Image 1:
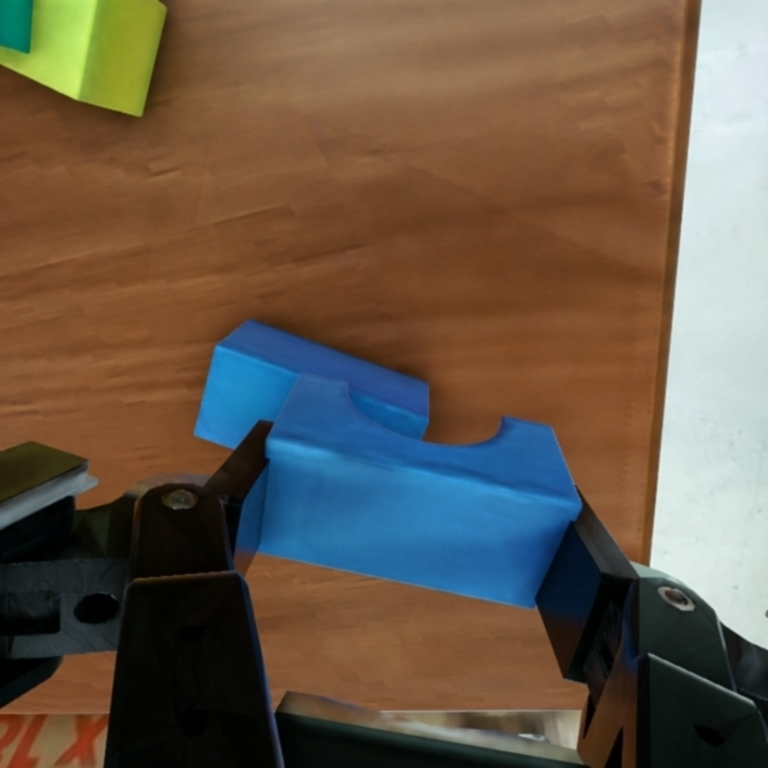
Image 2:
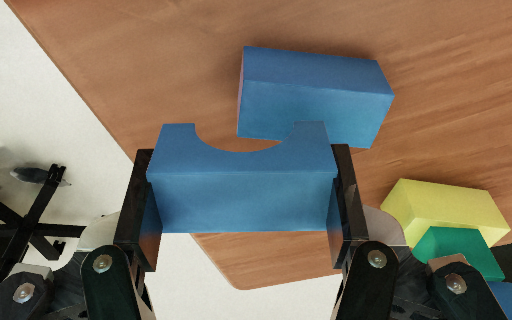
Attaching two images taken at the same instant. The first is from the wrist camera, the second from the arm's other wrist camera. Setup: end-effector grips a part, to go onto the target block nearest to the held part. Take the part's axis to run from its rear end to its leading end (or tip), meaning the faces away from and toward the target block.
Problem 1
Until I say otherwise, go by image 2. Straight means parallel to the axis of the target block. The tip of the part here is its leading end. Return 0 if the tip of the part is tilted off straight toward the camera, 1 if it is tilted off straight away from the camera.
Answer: 1
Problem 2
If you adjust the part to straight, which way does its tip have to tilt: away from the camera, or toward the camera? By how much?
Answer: Toward the camera, 5 degrees
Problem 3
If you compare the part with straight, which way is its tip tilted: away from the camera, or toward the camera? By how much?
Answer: Away from the camera, 5 degrees
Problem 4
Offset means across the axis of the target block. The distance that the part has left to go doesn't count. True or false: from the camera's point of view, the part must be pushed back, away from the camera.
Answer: False
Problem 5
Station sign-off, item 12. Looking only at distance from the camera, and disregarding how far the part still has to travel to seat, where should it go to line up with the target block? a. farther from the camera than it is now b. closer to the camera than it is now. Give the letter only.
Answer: b
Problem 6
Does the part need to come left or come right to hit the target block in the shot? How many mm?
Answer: Right, 28.7 mm
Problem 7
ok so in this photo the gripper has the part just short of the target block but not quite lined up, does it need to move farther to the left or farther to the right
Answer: farther to the right
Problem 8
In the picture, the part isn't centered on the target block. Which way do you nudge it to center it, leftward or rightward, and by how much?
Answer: Rightward, 28.7 mm
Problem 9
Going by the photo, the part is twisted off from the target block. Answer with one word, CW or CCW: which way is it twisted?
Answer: CCW
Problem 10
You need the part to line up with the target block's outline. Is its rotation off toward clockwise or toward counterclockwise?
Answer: It's off toward counterclockwise.
